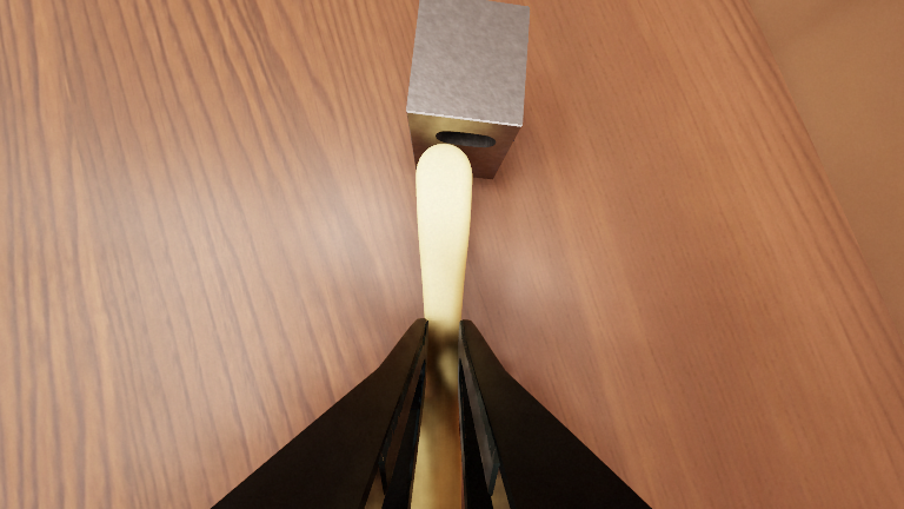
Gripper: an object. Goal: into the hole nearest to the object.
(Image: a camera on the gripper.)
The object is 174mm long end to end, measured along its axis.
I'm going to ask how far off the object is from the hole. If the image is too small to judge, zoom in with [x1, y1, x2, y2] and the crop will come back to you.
[300, 70, 580, 350]
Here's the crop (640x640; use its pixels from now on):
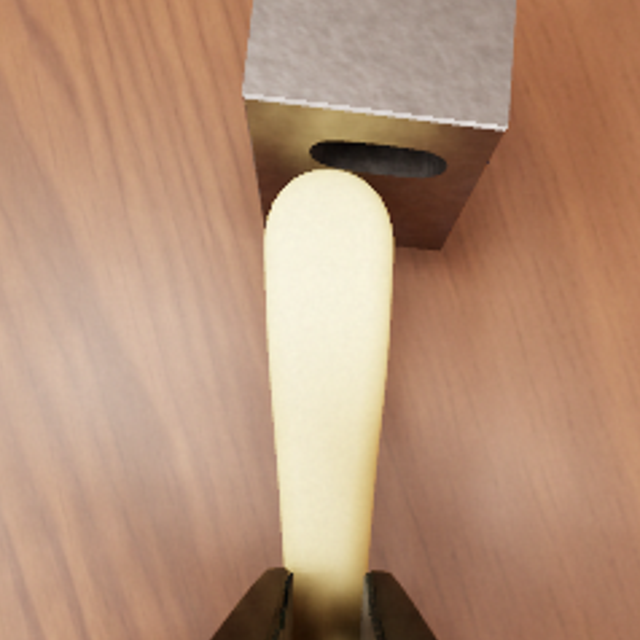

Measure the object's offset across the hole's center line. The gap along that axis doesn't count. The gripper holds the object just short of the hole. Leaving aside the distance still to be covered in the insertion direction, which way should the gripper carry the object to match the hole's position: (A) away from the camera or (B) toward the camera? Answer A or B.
B

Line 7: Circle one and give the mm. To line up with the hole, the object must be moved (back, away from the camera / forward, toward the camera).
Forward, toward the camera, 5.6 mm
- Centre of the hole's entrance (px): (378, 159)
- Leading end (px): (329, 172)
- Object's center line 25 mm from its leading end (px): (329, 309)
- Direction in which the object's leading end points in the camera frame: [0.00, -0.99, 0.12]

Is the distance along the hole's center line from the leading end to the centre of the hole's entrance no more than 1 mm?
Yes
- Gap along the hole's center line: 0.2 mm
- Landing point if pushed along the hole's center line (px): (329, 171)
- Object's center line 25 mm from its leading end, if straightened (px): (315, 309)
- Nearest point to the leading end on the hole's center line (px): (378, 160)
